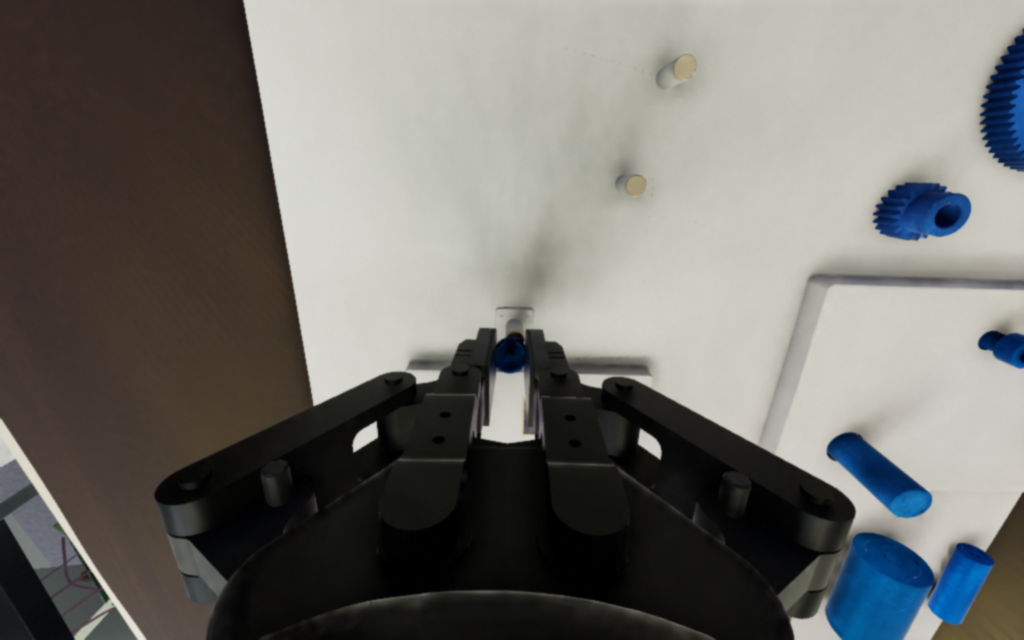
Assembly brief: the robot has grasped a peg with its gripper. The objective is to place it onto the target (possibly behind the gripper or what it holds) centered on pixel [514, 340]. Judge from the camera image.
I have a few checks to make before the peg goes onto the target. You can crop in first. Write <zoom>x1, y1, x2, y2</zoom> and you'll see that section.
<zoom>460, 300, 570, 410</zoom>
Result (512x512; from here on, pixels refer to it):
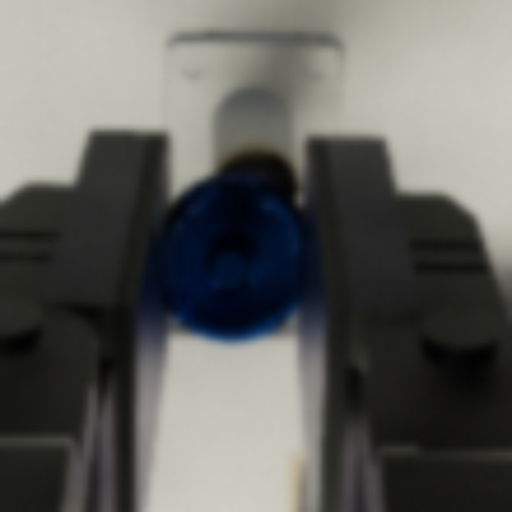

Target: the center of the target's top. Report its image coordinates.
(255, 189)

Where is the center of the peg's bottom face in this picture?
(236, 247)

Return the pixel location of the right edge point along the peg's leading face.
(313, 248)

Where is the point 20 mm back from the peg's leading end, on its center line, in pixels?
(232, 266)

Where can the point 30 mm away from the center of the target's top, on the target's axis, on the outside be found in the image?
(255, 348)

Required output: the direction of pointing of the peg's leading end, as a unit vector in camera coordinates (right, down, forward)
[0.01, 0.01, 1.00]

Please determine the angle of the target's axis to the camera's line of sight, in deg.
24°

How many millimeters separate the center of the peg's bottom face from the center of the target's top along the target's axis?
3.3 mm

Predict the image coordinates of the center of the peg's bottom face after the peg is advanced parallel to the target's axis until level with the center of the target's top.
(236, 232)

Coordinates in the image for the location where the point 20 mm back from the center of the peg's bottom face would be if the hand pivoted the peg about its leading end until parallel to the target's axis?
(233, 355)

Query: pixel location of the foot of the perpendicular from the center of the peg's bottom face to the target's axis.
(255, 203)

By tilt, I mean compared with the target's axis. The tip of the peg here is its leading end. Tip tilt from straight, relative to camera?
21° away from the camera.

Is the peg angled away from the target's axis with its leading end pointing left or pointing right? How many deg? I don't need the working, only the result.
0°

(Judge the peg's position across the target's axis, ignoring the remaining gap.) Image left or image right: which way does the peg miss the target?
Image left

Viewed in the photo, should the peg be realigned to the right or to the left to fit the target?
Right

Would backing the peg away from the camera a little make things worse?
Yes

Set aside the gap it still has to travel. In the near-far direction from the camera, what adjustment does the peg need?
Move it nearer the camera.
